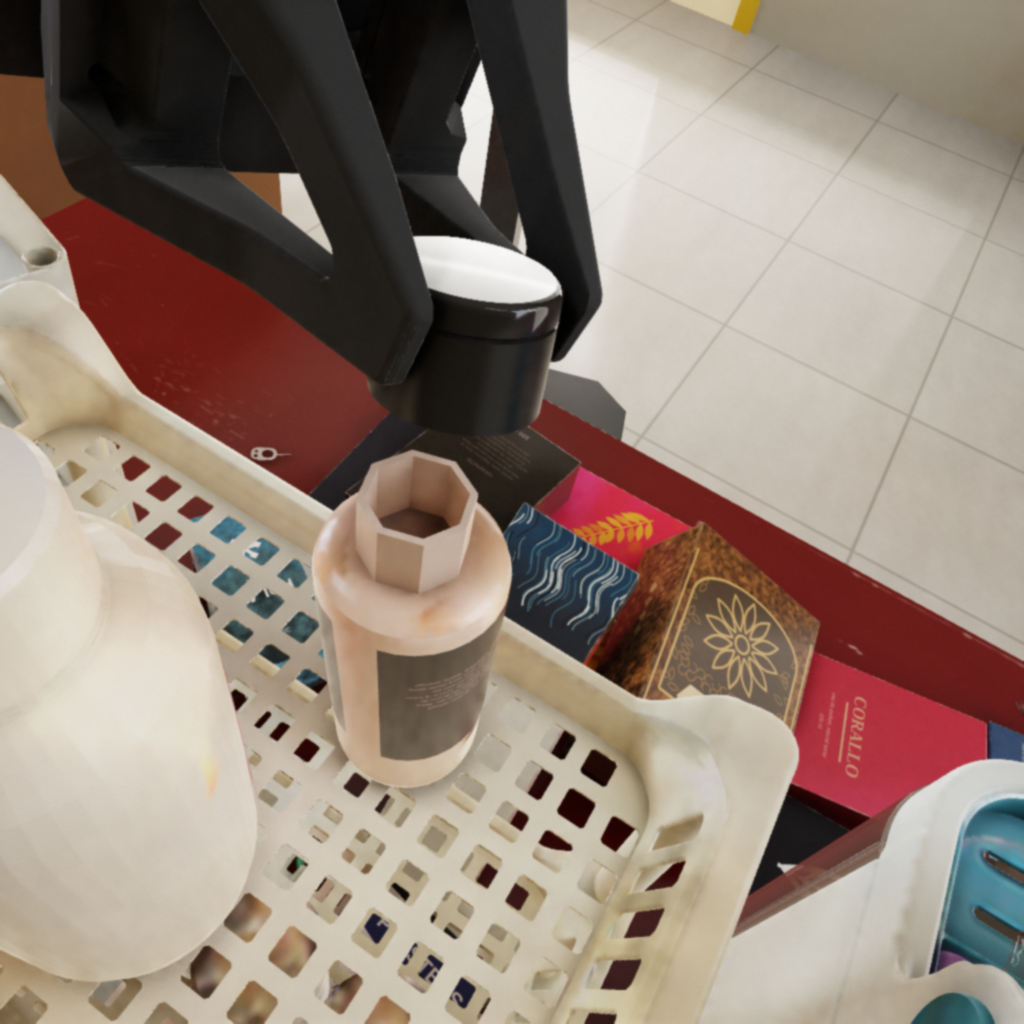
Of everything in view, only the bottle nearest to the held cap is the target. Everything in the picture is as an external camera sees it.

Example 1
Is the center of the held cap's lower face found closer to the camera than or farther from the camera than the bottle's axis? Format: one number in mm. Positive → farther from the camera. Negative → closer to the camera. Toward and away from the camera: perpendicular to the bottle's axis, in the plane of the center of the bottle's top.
-1.8
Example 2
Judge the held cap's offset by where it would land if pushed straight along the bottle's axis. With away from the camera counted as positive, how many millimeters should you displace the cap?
1.8 mm
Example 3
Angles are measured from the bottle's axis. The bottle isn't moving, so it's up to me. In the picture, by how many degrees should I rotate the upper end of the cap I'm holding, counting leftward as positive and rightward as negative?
2°
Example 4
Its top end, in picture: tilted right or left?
right
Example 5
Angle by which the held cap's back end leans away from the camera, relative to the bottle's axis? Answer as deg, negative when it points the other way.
17
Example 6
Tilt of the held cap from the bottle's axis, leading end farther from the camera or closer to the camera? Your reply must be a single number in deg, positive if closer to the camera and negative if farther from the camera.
17
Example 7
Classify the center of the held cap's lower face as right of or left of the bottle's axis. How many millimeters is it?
4.0 mm right
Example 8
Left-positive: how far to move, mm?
4.0 mm
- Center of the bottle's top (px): [417, 495]
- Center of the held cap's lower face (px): [454, 390]
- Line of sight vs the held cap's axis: 63°
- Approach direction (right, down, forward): [-0.15, 0.60, 0.78]
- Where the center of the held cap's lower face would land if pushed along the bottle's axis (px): [439, 506]
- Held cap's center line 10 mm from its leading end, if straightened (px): [461, 340]
